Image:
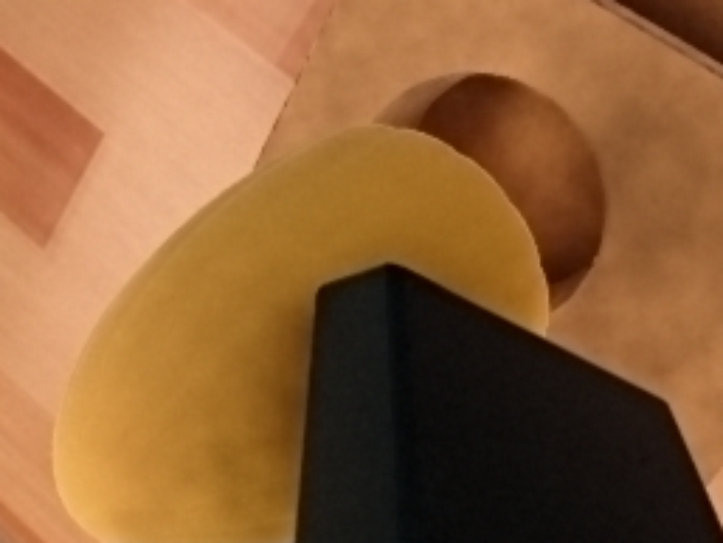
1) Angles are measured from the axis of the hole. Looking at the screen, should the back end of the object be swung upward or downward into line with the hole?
upward
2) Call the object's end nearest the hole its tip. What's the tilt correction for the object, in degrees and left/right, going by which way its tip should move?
10° left
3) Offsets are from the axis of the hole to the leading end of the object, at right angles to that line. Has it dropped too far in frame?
Yes
